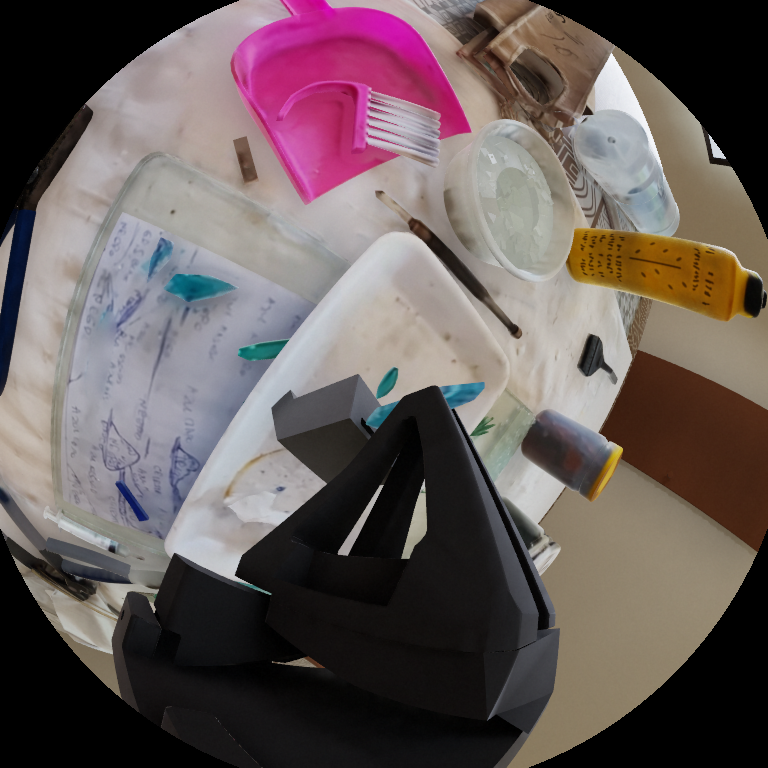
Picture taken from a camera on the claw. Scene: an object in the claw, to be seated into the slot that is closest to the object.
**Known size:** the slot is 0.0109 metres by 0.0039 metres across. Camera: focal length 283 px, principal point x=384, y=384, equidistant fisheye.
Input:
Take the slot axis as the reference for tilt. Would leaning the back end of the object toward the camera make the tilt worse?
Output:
Yes

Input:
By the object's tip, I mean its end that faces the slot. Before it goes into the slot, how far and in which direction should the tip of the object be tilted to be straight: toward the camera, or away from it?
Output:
13° toward the camera

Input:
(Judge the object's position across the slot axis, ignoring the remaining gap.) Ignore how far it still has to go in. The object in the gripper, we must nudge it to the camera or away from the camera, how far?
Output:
Away from the camera, 2 mm.

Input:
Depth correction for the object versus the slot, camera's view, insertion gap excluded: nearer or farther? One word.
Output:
farther

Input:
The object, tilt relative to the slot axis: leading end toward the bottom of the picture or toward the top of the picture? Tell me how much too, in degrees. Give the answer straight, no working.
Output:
0°

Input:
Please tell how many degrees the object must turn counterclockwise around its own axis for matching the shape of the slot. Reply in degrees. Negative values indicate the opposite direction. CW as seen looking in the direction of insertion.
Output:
1

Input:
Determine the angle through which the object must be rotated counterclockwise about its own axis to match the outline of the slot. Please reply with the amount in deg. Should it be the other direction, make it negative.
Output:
1

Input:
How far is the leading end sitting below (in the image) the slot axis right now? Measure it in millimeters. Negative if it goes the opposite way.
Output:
-2

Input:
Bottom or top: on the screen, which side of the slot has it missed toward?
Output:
top

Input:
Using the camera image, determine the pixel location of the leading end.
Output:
x=367, y=422

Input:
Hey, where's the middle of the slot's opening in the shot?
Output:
x=367, y=428

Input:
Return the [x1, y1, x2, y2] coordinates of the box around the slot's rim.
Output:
[360, 416, 374, 439]

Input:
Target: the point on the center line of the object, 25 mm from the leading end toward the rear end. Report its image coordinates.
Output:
x=418, y=407

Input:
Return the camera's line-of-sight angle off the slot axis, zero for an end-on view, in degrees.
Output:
64

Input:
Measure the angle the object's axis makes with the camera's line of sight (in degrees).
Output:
51

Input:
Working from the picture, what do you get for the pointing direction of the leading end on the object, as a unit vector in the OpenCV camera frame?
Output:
[-0.78, 0.30, 0.55]

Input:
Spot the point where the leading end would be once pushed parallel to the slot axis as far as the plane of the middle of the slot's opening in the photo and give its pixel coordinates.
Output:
x=363, y=423

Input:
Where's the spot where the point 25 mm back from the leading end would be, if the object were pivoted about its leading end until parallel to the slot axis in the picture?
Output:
x=423, y=405

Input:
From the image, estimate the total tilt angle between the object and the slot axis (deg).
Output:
13
